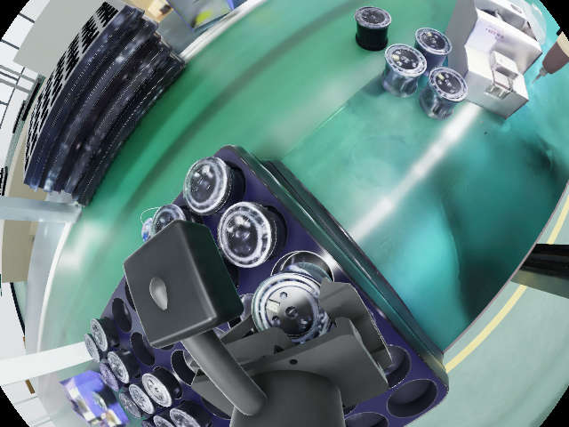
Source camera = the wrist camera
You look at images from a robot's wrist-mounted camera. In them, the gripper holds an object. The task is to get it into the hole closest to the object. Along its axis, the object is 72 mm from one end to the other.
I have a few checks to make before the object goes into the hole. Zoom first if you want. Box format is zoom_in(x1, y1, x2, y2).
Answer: zoom_in(220, 230, 360, 370)
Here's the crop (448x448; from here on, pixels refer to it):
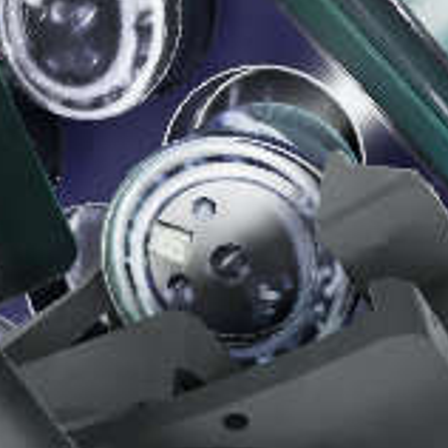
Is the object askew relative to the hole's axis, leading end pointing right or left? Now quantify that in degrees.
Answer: 2° left
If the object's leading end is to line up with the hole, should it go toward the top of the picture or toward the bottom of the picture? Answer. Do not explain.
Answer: Up
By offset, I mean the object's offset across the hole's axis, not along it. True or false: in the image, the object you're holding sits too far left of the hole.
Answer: False
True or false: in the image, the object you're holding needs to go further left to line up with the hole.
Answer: True
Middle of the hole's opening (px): [260, 167]
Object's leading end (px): [266, 198]
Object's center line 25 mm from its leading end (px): [255, 217]
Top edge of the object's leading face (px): [267, 101]
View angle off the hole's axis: 16°
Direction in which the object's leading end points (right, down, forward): [0.22, 0.09, 0.97]
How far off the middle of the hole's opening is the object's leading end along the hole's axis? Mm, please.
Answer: Hard to tell at this size: about 0 to 13 mm. A closer look would settle it.
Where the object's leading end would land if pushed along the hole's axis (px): [269, 193]
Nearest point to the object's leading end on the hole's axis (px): [256, 171]
